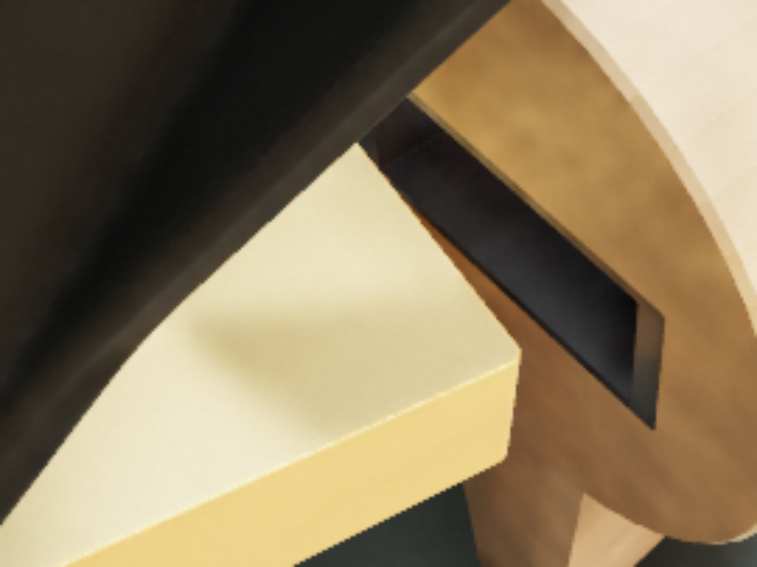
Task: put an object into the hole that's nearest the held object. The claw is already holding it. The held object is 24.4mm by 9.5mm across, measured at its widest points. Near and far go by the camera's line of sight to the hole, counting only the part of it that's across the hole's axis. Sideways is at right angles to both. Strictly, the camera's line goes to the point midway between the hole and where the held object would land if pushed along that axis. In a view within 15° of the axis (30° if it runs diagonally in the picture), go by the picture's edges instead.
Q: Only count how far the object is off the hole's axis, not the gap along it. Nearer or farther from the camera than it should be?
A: farther

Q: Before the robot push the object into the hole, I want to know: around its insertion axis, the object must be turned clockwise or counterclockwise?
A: Clockwise

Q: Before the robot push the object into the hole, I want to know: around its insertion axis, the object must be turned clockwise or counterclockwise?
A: Clockwise

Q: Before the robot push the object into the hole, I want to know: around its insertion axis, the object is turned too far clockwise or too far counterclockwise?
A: Too far counterclockwise

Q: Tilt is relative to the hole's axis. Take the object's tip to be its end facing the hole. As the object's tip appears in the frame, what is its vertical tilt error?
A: Tip tilted down

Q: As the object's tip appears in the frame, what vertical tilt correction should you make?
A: Tip tilted up
